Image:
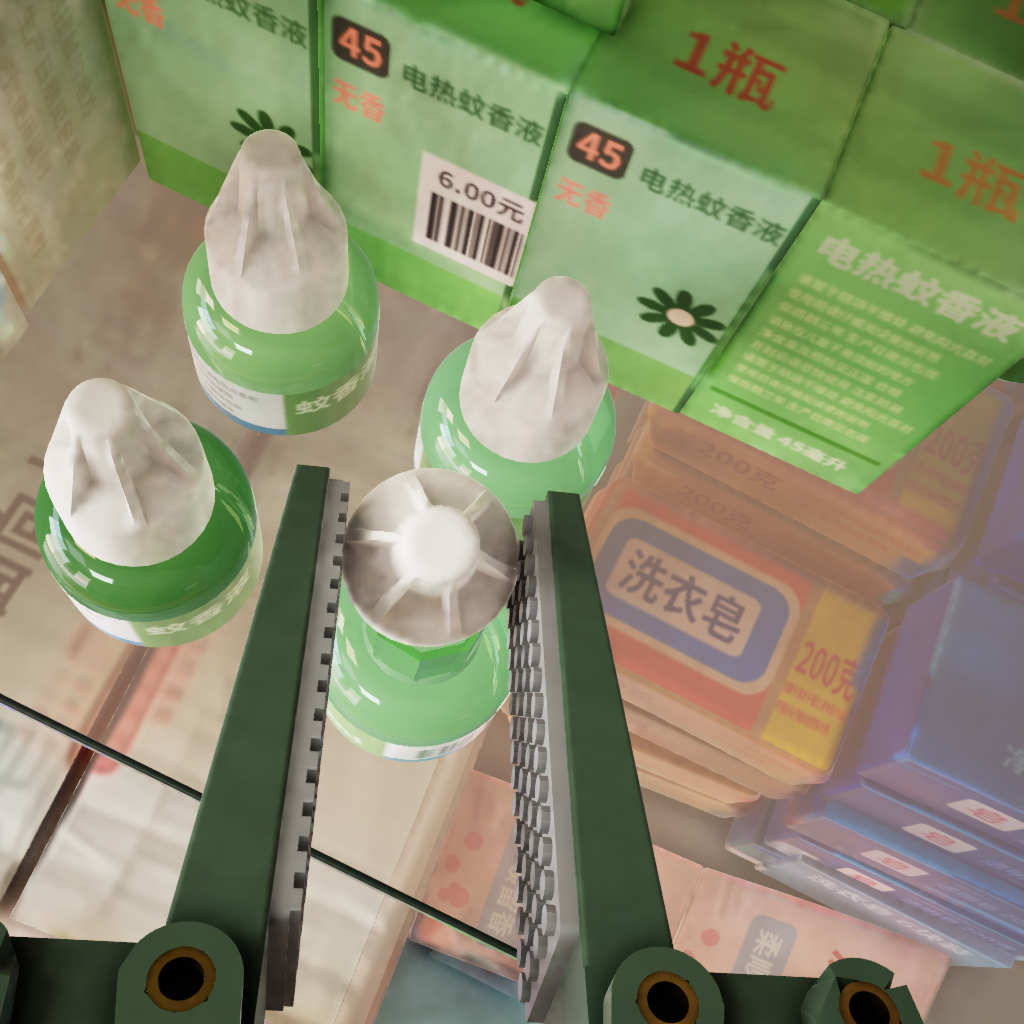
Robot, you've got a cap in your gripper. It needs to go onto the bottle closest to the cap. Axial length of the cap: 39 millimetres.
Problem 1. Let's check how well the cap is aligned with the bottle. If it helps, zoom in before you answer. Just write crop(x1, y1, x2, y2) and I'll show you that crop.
crop(210, 270, 620, 680)
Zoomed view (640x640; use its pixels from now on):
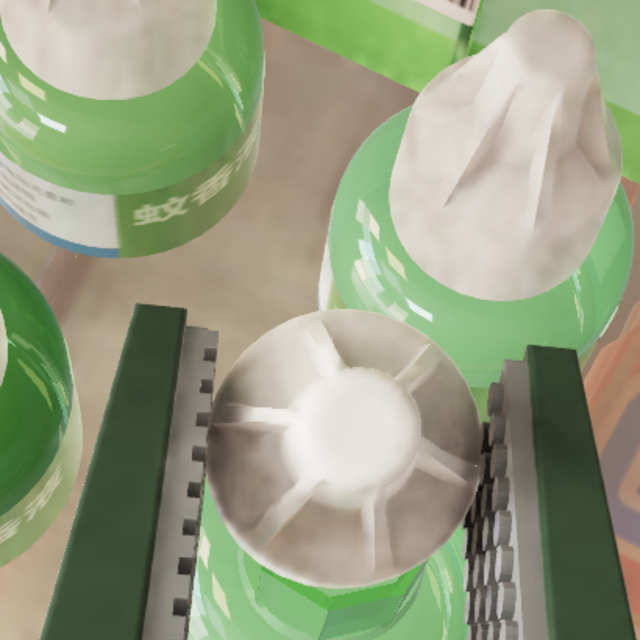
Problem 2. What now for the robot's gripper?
Tilt the cap's upper end 14 deg further from the camera, pivoting on its lower end. Shift the cap 2.2 mm to the right and 2.7 mm nearer to the camera. Then push it straight on.
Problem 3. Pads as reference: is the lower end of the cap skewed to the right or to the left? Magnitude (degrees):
right, 1 deg
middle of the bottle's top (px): [344, 512]
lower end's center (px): [338, 456]
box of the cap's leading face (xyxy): [205, 326, 468, 587]
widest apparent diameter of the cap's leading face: 264 px
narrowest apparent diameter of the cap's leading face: 260 px
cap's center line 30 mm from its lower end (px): [354, 436]
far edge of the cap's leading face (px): [374, 330]
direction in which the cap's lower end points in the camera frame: [-0.12, 0.10, 0.99]
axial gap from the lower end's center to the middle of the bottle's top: 10.3 mm
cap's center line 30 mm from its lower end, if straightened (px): [364, 353]
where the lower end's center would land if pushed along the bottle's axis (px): [331, 484]
